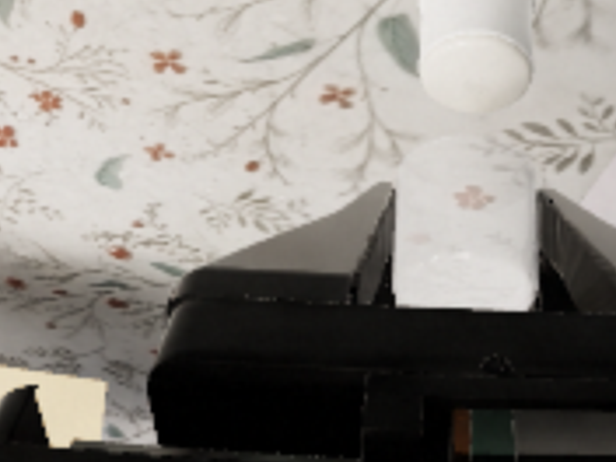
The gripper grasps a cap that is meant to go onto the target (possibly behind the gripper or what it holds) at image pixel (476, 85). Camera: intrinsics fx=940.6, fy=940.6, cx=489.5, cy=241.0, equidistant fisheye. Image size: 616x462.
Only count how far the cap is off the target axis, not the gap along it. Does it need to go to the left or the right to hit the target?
right

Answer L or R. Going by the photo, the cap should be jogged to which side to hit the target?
R
